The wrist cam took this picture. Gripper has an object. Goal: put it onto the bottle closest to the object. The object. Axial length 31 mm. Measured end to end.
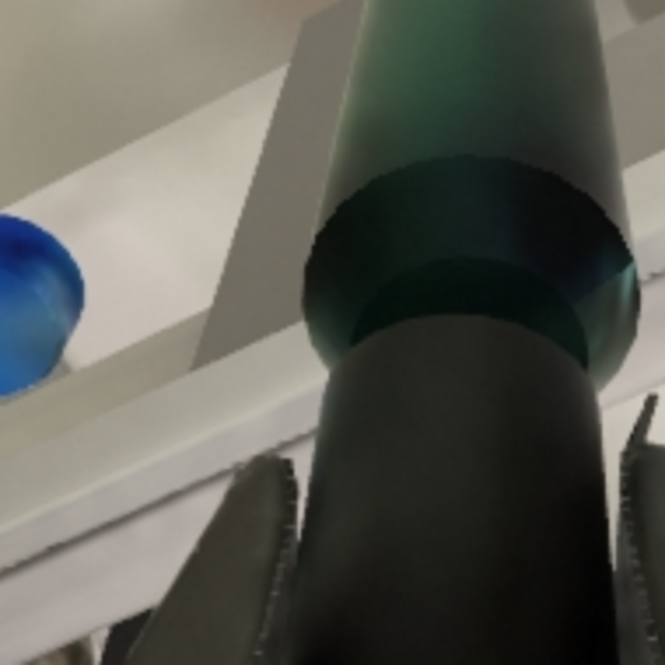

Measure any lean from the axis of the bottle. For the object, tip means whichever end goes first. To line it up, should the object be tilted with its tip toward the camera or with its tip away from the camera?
Tilt it 8° with its tip away from the camera.
